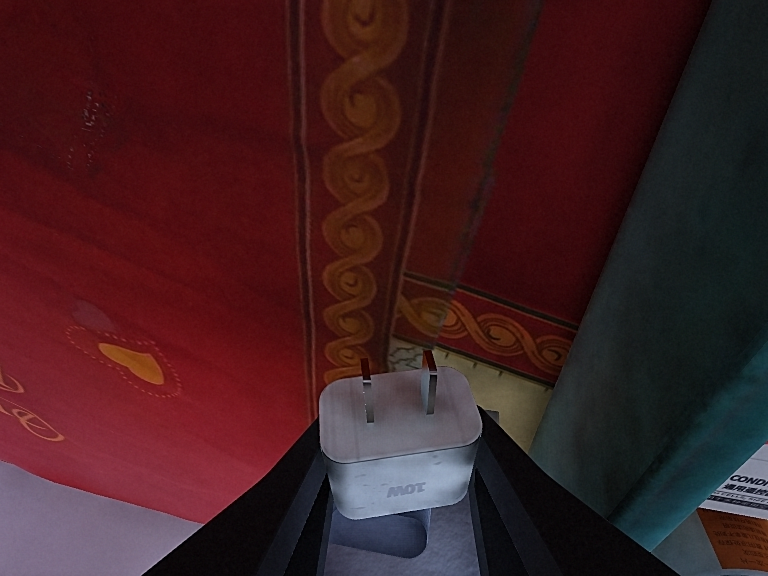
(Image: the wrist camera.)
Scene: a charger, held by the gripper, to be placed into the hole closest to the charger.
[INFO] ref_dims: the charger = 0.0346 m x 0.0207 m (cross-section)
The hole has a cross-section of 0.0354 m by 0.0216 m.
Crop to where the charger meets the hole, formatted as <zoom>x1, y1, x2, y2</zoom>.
<zoom>180, 266, 490, 576</zoom>
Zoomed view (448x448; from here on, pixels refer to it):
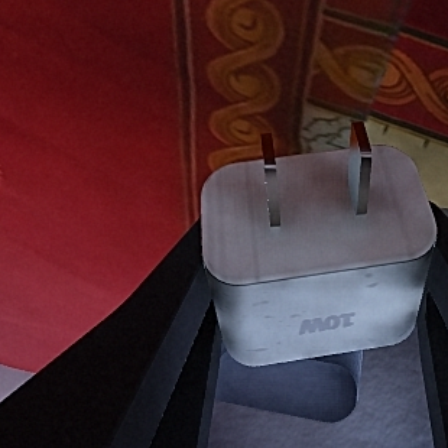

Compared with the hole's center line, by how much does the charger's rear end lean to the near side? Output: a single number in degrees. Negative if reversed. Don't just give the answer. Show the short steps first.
If it were straight, the charger would be seen about 26° from end-on
It's seen about 25° from end-on
Its rear end leans 26 - 25 = 1° to the near side, so its leading end points to the far side
Final answer: 1

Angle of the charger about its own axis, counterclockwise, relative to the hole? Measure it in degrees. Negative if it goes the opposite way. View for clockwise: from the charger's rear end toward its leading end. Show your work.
Across its leading end, its midline runs from (222, 313) to (407, 285)
Matched to the hole, that would run from (225, 283) to (411, 315)
So it's rolled about 18° counterclockwise
Final answer: 18

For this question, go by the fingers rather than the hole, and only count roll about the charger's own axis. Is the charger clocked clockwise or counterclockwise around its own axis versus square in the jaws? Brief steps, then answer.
Across its leading end, its midline runs from (222, 313) to (407, 285)
Square in the fingers, that would run from (222, 297) to (410, 300)
So it's rolled about 9° counterclockwise
Final answer: counterclockwise
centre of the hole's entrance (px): (276, 353)
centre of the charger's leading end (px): (316, 299)
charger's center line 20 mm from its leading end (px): (315, 242)
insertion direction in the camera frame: [0.02, 0.77, 0.64]
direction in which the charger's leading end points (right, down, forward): [0.03, 0.75, 0.66]
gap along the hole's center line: 23.4 mm
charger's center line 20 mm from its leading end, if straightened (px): (316, 239)
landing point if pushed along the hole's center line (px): (315, 352)
